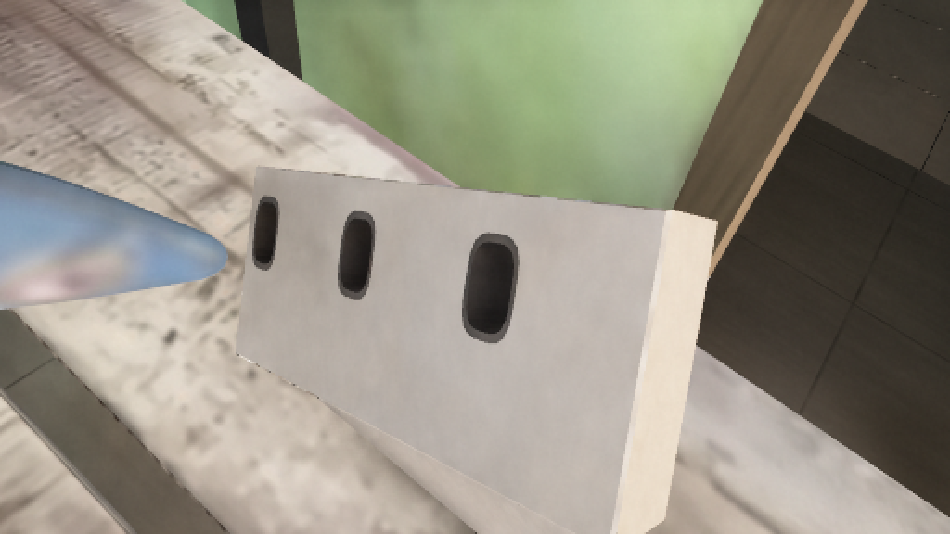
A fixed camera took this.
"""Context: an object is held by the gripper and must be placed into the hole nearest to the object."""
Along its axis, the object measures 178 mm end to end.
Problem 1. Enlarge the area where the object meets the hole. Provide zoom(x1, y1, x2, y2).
zoom(0, 0, 470, 470)
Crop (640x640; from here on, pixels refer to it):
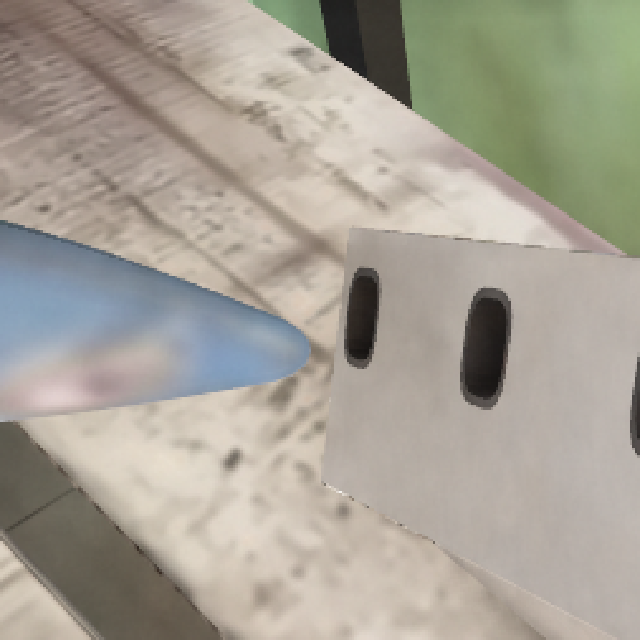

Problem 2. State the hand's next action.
Tilt the object's rear end 3° down in the image, pivoting on its leading end. Shift the object 1.6 mm up in the image. Then push it straight in.

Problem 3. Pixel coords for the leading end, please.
(307, 351)

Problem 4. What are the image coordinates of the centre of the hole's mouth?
(485, 348)

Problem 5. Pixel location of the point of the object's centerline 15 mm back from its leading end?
(168, 338)

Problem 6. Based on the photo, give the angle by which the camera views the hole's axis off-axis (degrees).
52

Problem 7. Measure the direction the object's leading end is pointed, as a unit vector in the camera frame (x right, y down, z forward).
[0.63, 0.08, 0.77]

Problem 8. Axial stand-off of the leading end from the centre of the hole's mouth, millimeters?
25.4 mm

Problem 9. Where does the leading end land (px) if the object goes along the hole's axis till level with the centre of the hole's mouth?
(483, 359)

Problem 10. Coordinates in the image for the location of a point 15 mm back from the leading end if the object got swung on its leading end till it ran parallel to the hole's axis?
(165, 345)

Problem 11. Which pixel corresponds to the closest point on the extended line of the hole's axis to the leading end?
(309, 338)

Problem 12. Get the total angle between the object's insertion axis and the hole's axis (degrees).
3
